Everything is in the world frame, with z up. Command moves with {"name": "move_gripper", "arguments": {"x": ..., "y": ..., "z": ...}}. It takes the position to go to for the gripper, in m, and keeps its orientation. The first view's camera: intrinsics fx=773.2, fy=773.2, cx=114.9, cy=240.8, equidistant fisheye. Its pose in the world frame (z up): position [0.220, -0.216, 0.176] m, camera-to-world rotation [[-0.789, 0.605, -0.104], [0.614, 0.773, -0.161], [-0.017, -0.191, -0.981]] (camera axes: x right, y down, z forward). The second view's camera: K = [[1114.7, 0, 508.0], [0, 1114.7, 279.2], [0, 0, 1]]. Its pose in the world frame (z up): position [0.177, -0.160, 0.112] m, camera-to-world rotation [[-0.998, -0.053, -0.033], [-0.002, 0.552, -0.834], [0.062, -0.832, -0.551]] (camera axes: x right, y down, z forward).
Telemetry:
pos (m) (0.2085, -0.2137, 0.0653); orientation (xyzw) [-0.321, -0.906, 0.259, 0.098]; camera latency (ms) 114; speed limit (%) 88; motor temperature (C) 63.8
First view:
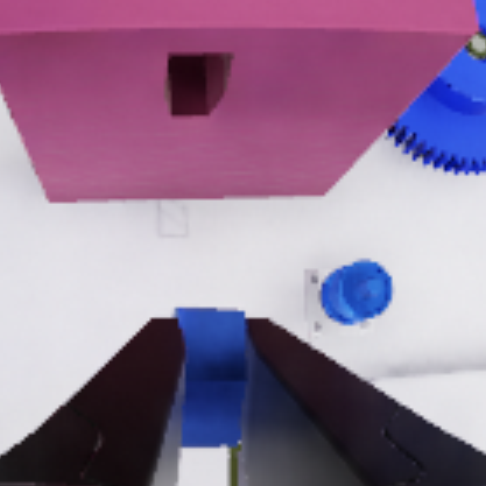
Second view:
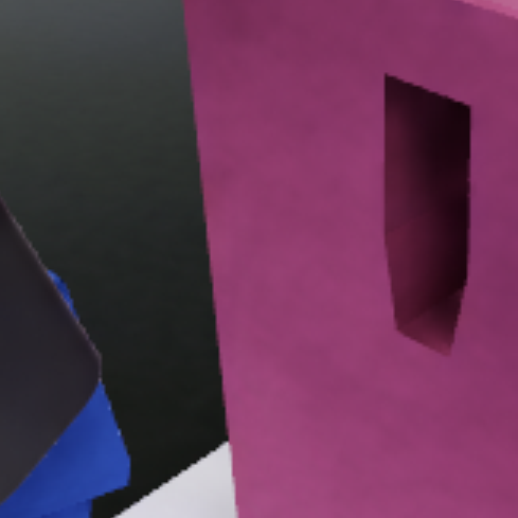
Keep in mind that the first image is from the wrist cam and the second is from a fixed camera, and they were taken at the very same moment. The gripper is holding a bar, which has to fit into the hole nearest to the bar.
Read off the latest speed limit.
88%
